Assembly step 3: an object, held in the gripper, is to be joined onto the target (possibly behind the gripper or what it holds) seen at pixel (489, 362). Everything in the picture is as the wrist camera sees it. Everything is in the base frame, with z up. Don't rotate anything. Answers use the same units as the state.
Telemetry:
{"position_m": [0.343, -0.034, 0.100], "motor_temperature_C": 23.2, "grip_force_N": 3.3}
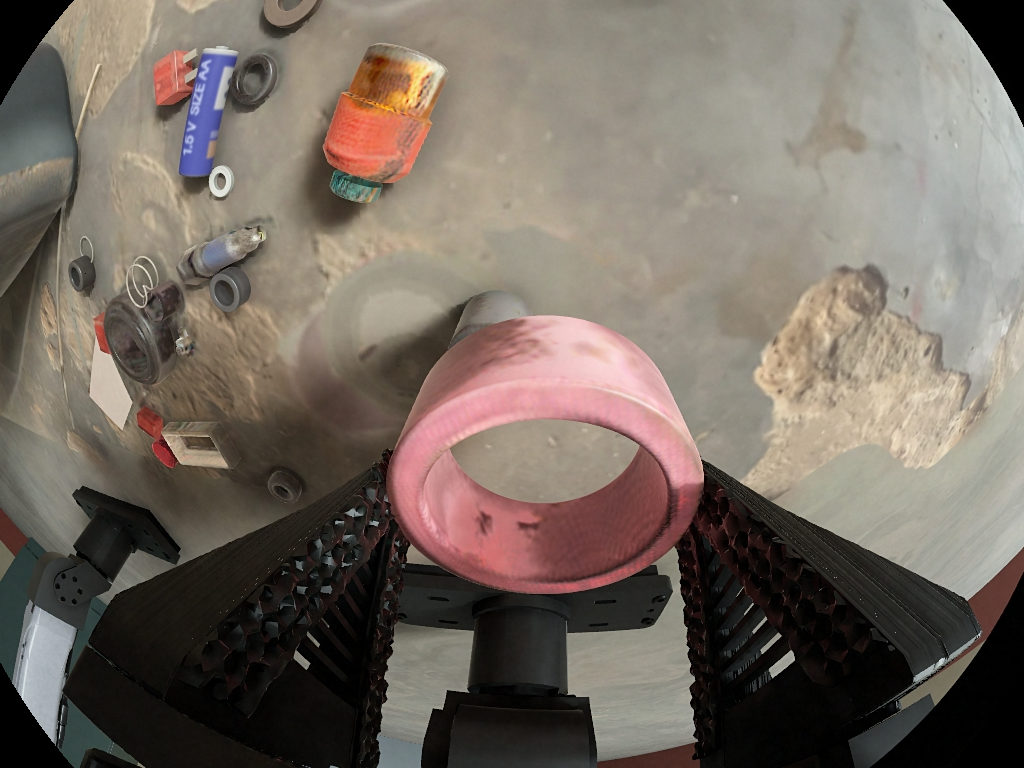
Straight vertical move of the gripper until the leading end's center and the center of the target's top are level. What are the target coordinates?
[0.343, -0.034, 0.074]
